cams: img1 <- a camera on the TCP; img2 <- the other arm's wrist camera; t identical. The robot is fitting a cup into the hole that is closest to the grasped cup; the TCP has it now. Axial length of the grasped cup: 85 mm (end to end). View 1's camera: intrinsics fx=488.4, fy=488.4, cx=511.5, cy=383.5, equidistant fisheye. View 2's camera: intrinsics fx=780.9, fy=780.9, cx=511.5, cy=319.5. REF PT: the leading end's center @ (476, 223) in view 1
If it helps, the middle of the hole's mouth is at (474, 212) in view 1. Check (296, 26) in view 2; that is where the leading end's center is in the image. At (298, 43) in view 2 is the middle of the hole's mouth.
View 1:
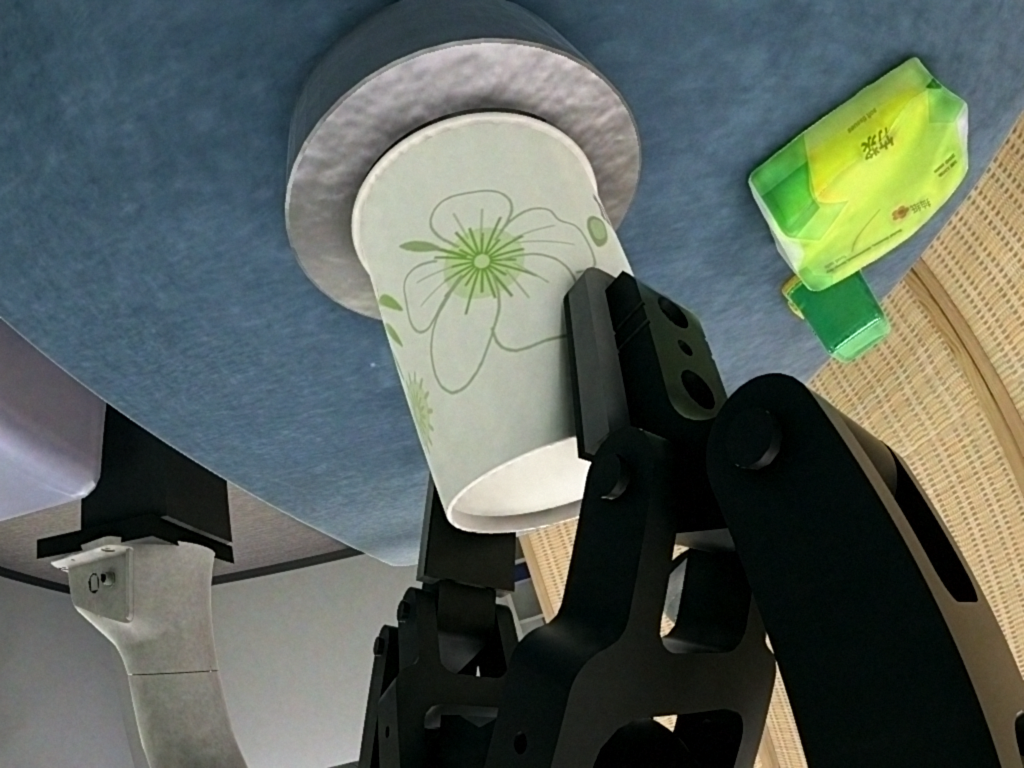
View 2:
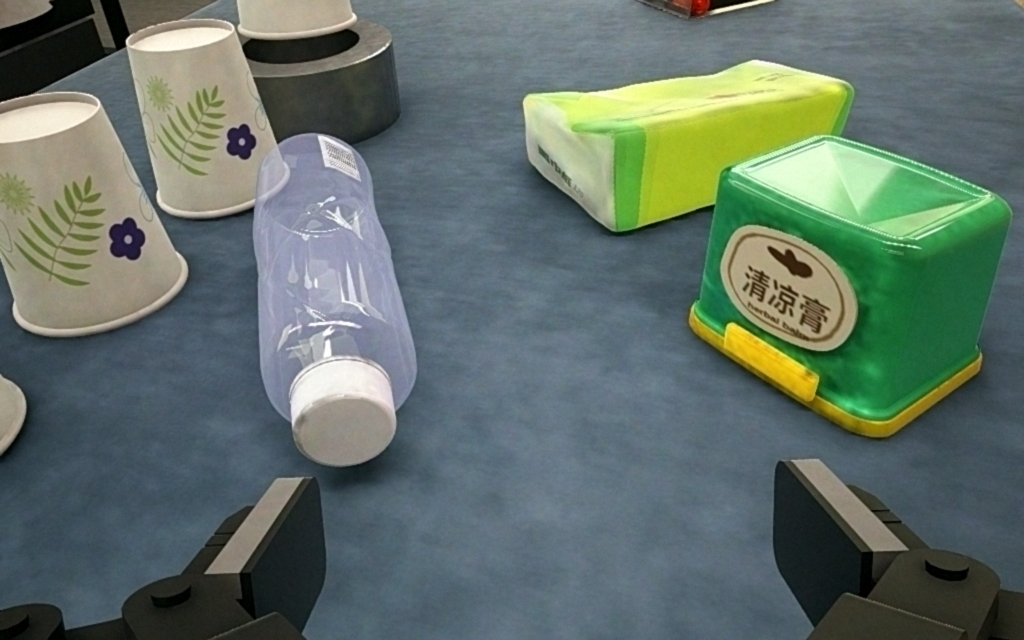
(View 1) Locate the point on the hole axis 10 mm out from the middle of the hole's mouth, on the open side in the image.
(482, 233)
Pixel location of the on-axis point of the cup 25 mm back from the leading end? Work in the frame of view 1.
(497, 280)
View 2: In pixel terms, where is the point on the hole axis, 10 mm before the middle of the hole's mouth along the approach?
(295, 27)
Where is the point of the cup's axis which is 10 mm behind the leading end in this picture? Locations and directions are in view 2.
(293, 10)
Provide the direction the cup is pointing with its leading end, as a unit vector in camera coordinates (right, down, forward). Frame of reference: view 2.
[0.05, 0.84, 0.54]
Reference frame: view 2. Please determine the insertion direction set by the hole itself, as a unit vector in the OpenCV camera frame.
[0.04, 0.80, 0.60]
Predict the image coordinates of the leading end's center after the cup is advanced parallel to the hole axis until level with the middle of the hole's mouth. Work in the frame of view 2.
(299, 41)
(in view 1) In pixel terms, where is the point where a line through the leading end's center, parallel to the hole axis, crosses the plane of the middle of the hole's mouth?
(469, 204)
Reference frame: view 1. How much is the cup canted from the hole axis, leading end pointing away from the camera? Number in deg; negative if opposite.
+4
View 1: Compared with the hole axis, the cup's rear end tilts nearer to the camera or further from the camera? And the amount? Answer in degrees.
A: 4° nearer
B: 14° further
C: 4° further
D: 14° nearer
A
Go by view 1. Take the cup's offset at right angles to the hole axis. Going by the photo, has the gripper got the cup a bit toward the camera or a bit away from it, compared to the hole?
A bit toward the camera, 4.0 mm.
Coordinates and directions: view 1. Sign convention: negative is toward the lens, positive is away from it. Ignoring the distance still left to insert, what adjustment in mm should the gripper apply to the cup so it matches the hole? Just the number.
4.0
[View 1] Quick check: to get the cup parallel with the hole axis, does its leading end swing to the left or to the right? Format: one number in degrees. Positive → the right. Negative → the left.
-1
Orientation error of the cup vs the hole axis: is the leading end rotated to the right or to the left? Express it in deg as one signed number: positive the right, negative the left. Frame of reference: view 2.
-1
